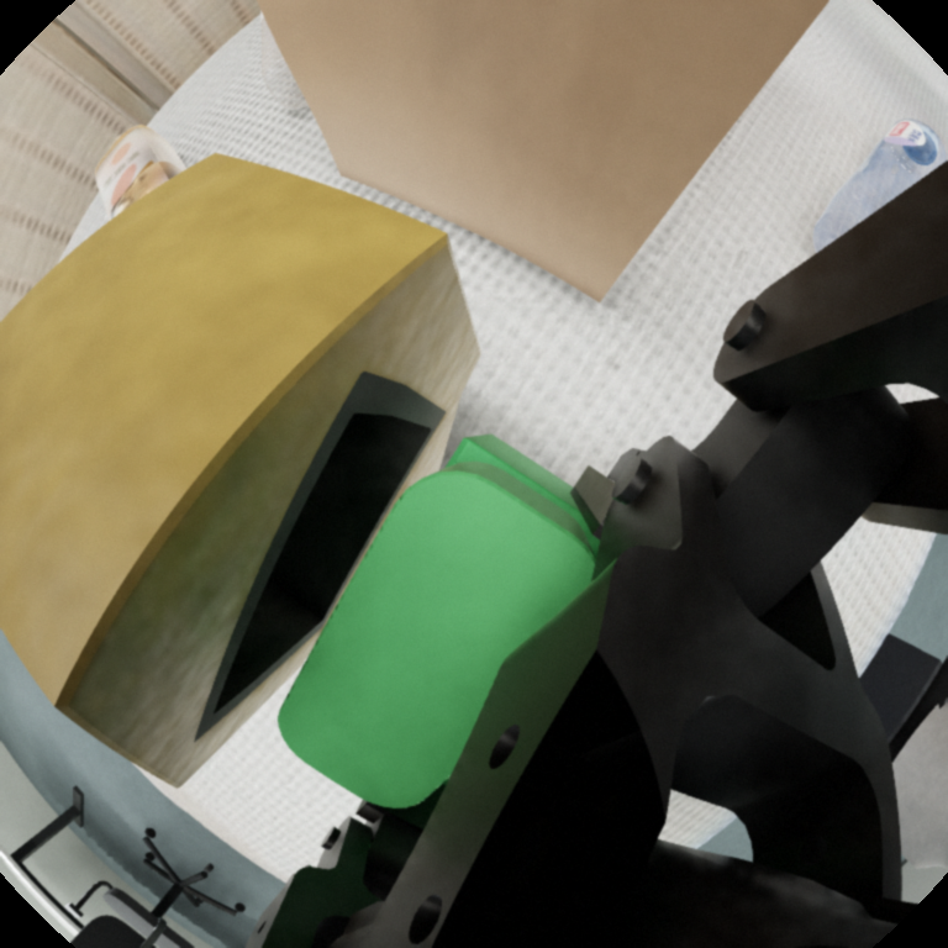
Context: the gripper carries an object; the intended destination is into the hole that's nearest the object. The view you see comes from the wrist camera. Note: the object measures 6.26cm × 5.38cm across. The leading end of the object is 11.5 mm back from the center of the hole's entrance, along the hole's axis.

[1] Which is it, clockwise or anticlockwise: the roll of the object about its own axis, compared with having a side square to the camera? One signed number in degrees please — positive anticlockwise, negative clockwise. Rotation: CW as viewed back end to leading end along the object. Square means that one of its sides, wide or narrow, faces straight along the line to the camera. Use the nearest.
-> 27
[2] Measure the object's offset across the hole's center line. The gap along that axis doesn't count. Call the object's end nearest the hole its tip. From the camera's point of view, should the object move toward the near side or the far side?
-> Toward the far side.
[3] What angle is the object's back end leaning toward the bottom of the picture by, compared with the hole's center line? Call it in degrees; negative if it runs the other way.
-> 2
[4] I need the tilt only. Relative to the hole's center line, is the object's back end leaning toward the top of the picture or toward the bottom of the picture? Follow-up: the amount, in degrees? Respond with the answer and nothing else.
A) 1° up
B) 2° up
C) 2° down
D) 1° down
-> C
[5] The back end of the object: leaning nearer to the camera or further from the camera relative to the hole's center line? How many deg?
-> 1° nearer
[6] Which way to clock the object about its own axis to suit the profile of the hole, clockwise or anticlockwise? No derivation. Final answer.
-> clockwise
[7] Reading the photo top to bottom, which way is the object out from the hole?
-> Toward the top
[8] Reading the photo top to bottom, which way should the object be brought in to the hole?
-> Toward the bottom
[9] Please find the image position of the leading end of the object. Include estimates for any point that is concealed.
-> [386, 568]
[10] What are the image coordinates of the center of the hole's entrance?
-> [331, 554]
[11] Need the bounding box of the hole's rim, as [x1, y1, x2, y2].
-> [211, 405, 432, 718]
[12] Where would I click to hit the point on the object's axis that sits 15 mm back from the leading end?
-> [450, 611]
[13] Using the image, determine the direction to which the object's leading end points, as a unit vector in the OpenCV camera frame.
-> [-0.84, -0.55, 0.06]
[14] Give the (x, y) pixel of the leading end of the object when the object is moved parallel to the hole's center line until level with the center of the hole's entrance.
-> [338, 536]
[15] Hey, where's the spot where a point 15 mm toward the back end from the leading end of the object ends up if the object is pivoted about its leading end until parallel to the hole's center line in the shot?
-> [451, 609]
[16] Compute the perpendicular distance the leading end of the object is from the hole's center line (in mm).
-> 5
